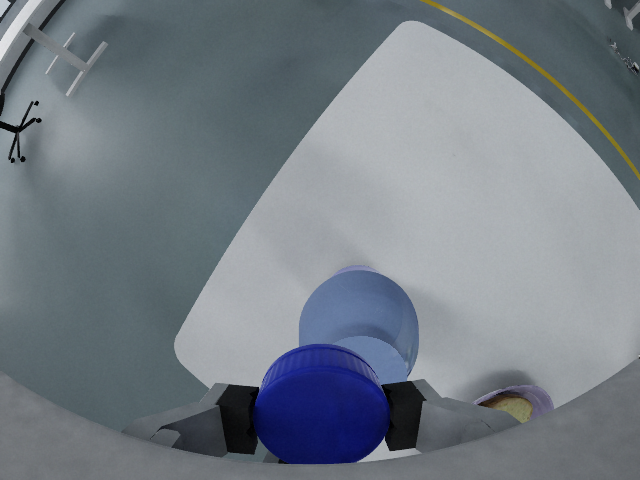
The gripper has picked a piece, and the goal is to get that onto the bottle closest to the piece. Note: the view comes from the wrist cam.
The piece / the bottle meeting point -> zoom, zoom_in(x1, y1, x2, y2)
zoom_in(120, 160, 440, 480)
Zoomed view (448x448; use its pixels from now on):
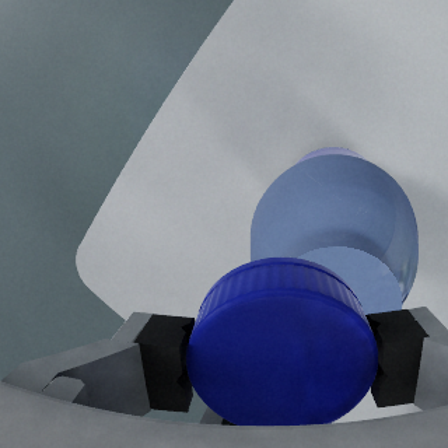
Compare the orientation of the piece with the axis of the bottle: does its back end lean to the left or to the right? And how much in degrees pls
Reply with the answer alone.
8 deg right
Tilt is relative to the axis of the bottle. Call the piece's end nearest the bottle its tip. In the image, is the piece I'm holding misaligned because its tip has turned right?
No
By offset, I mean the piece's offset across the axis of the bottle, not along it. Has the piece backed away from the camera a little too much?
Yes
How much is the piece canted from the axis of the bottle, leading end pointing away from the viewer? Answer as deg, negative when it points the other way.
-1
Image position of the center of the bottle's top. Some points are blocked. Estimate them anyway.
(336, 307)
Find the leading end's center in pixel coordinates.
(280, 331)
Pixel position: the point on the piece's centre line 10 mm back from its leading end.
(281, 352)
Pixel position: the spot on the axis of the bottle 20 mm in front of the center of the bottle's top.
(338, 345)
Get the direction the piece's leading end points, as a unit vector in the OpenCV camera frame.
[-0.01, 0.04, 1.00]
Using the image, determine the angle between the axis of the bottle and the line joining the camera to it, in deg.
25
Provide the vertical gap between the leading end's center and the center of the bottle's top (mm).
9
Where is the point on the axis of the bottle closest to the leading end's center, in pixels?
(337, 322)
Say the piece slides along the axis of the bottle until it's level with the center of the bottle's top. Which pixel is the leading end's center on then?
(284, 315)
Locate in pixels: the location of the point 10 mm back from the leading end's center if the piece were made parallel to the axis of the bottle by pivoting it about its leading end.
(275, 351)
